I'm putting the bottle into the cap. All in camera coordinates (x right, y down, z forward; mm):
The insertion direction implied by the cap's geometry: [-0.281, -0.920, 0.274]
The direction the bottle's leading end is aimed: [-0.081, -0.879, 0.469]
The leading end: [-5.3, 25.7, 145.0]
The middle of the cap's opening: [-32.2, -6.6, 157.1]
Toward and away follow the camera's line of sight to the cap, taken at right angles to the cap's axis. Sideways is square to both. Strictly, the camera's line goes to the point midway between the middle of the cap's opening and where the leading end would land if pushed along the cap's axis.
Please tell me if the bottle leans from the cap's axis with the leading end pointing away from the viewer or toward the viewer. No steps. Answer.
Away
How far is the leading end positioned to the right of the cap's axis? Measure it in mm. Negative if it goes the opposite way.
16.0
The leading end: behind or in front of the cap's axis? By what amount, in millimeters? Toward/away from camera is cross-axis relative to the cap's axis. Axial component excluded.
In front, 3.3 mm
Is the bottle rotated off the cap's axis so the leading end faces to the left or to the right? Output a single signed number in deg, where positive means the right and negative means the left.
12
